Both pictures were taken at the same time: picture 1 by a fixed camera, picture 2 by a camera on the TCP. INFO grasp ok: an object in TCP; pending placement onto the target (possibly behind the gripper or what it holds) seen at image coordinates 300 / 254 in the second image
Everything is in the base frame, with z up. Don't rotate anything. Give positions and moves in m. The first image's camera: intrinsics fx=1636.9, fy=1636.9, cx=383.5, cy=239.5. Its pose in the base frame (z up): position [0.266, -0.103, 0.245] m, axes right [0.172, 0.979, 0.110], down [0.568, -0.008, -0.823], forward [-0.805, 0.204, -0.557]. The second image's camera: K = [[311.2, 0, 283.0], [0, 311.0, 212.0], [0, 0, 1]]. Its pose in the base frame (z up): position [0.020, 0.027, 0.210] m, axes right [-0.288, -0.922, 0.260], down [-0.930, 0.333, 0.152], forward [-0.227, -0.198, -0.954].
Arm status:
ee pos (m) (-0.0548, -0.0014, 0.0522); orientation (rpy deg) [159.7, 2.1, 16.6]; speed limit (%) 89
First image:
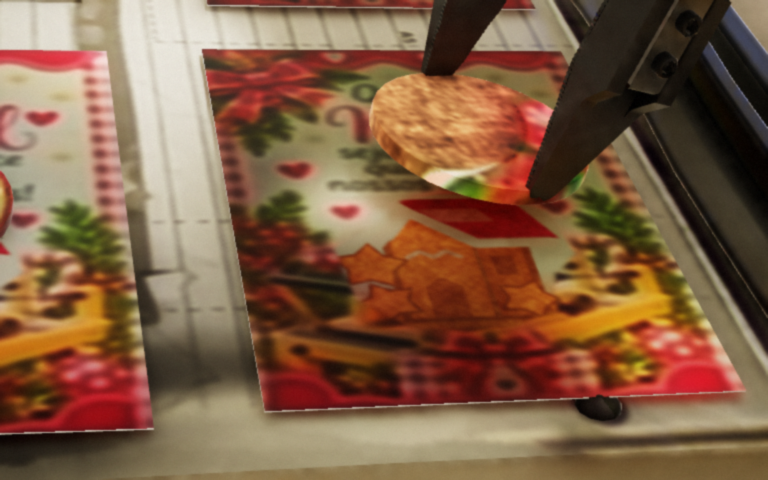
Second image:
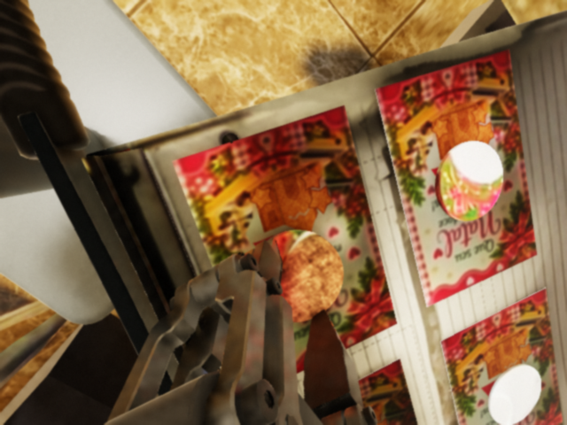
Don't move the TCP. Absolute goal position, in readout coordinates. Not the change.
(-0.0548, -0.0014, 0.0522)
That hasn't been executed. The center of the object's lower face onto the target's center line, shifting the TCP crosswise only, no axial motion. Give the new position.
(-0.0486, -0.0103, 0.0522)
